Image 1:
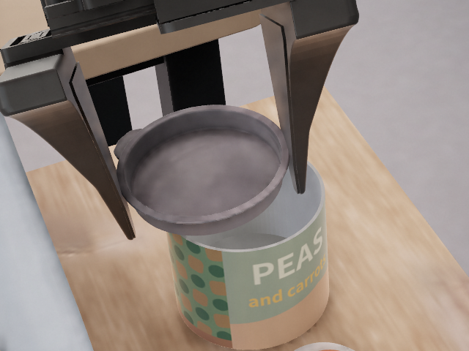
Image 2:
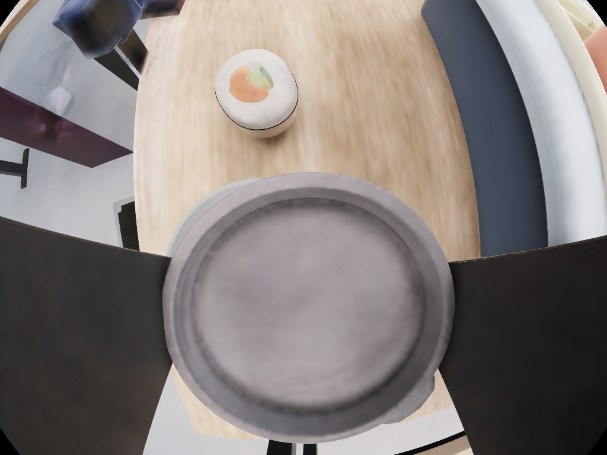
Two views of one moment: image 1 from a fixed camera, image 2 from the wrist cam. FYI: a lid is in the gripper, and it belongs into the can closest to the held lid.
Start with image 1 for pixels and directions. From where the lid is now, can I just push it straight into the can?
No. Tilt the lid's back end 3° to the right, pivoting on its leading end. Move the lid 13.3 mm to the right and 1.9 mm nearer to the camera. Then push it straight in.
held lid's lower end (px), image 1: (206, 180)
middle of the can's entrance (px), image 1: (243, 195)
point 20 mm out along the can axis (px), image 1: (238, 156)
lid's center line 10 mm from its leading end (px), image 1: (202, 161)
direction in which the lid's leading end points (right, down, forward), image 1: [0.14, 0.73, 0.67]
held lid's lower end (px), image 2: (310, 320)
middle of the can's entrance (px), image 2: (262, 294)
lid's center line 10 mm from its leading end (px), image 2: (312, 337)
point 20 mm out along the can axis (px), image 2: (244, 322)
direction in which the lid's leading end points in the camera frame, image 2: [-0.03, -0.01, 1.00]
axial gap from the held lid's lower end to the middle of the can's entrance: 8.1 mm
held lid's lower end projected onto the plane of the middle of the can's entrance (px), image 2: (310, 308)
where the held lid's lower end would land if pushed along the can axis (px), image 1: (208, 196)
